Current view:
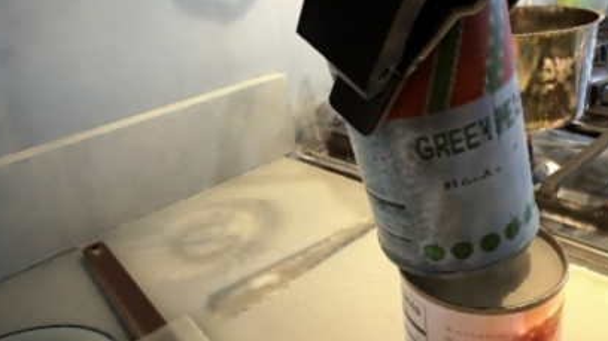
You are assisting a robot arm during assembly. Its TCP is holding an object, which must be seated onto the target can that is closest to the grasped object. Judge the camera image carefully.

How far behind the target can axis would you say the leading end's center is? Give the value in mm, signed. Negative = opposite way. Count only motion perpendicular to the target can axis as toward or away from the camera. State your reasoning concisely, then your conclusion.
Leading end at [455, 222], target can at [479, 252]
Gap along the axis ≈ 8.1 mm
Pushed straight on, it lands at [456, 237]
Its miss has a component of 14.7 px away from the viewer
Scale that way ≈ 1.23 px/mm
Offset = 14.7 / 1.23 = 12.0 mm
Answer: 12.0

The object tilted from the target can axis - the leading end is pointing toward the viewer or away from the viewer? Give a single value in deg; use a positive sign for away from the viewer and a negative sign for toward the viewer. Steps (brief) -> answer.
If it were straight, the object would be seen about 58° from end-on
It's seen about 53° from end-on
Its upper end leans 58 - 53 = 5° toward the viewer, so its leading end points away from the viewer
Answer: 5

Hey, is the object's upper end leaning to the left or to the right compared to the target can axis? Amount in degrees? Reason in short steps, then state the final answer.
Leading end at [455, 222]
50 mm back along its center line: [435, 130]
If it were straight, that would be at [452, 124]
The difference has a component of 16.8 px to the left
At about 2.33 px/mm, that's 16.8 / 2.33 = 7.2 mm
Its upper end leans asin(7.2 / 50) = 8° that way, so its leading end points to the right
Answer: Left, 8°

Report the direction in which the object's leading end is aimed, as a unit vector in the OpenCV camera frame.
[0.27, 0.88, 0.40]
